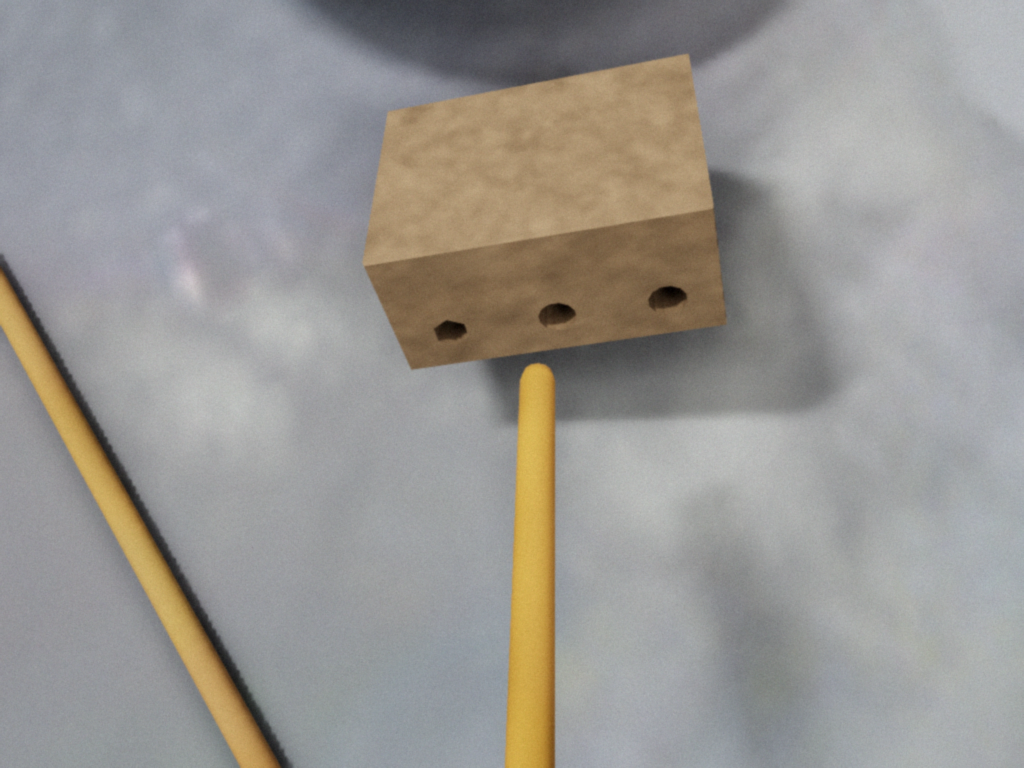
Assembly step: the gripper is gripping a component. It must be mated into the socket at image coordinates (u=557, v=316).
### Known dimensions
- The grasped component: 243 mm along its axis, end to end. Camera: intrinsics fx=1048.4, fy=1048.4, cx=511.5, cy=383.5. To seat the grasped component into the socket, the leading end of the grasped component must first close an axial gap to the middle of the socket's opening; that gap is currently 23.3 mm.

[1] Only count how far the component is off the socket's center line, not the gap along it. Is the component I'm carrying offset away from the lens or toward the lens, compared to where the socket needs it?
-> It's offset toward the lens.
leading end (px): (537, 372)
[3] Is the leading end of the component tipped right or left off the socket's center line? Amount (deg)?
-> right, 1°
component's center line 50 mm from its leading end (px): (532, 616)
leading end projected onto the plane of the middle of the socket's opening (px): (538, 286)
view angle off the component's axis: 50°
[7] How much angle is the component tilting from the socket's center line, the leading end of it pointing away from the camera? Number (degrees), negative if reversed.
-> -2
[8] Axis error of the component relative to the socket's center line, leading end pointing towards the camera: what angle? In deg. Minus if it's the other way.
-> 2
